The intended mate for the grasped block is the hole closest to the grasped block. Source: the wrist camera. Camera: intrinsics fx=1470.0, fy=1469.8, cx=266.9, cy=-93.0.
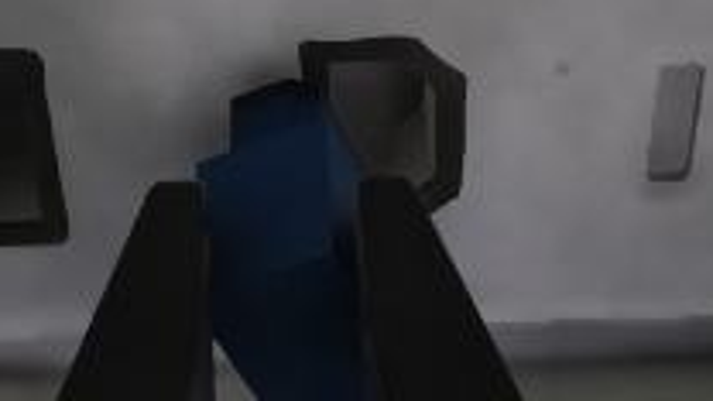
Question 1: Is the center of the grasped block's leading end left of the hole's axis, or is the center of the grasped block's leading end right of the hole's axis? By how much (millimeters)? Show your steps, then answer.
Leading end at [307, 147], hole at [381, 139]
Gap along the axis ≈ 0.8 mm
Pushed straight in, it lands at [306, 142]
Its miss has a component of 75.0 px left
Scale that way ≈ 10.64 px/mm
Offset = 75.0 / 10.64 = 7.0 mm
Final answer: left, 7.0 mm
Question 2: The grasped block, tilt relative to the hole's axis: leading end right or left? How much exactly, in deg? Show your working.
Leading end at [307, 147]
20 mm back along its center line: [314, 308]
If it were straight, that would be at [312, 308]
The difference has a component of 2.1 px right
At about 12.18 px/mm, that's 2.1 / 12.18 = 0.2 mm
Its back end leans asin(0.2 / 20) = 1° that way, so its leading end points left
Final answer: left, 1°
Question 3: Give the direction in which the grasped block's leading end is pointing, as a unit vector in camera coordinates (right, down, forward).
[-0.01, -0.52, 0.86]
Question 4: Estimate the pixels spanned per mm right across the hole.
10.7
